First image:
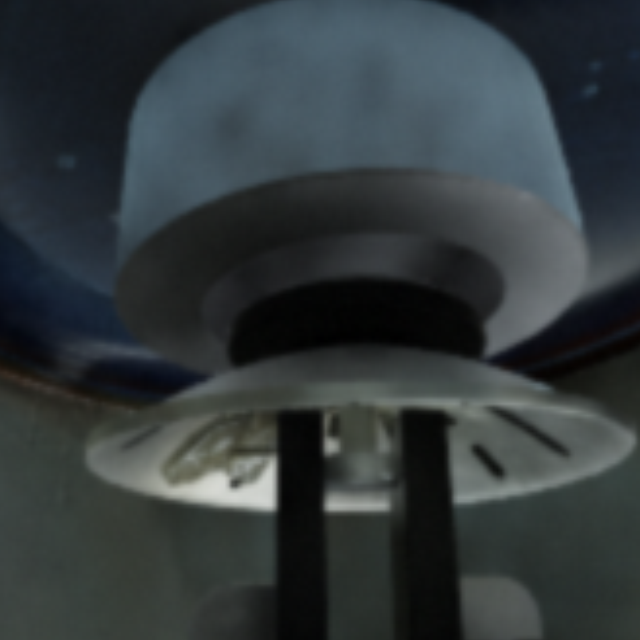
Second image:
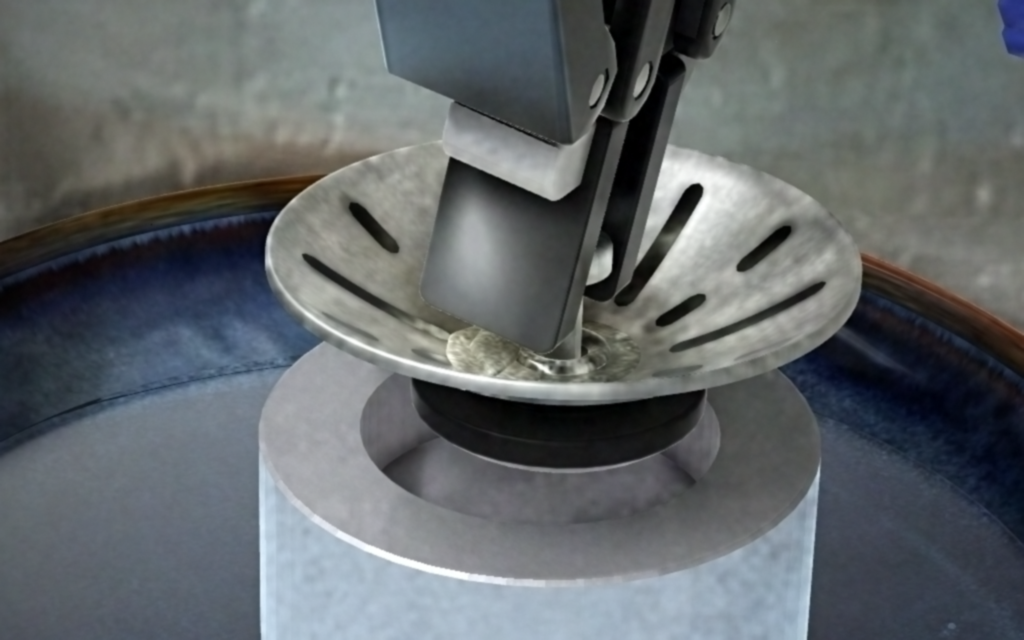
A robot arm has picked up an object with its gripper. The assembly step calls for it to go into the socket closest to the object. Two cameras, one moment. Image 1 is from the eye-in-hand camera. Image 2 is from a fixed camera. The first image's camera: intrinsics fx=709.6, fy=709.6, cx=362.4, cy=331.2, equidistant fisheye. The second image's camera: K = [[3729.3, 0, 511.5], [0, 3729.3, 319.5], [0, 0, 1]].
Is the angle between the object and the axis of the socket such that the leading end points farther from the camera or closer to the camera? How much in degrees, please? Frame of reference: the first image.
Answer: Closer, 1°
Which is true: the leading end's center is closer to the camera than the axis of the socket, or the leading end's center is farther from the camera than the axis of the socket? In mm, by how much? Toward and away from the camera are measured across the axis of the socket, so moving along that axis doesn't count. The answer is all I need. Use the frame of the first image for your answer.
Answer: Closer, 2.5 mm
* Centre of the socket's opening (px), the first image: (354, 311)
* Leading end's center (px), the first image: (355, 318)
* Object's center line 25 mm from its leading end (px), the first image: (360, 469)
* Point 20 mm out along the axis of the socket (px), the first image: (365, 425)
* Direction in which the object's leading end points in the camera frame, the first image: [-0.03, -0.93, 0.37]
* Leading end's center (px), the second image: (557, 416)
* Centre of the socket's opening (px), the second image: (540, 427)
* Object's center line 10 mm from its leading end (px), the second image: (559, 353)
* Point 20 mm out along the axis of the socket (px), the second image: (544, 305)
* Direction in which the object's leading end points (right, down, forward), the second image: [-0.03, 0.90, 0.44]
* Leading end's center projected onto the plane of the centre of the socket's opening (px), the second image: (556, 431)
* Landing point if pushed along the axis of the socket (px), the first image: (354, 305)
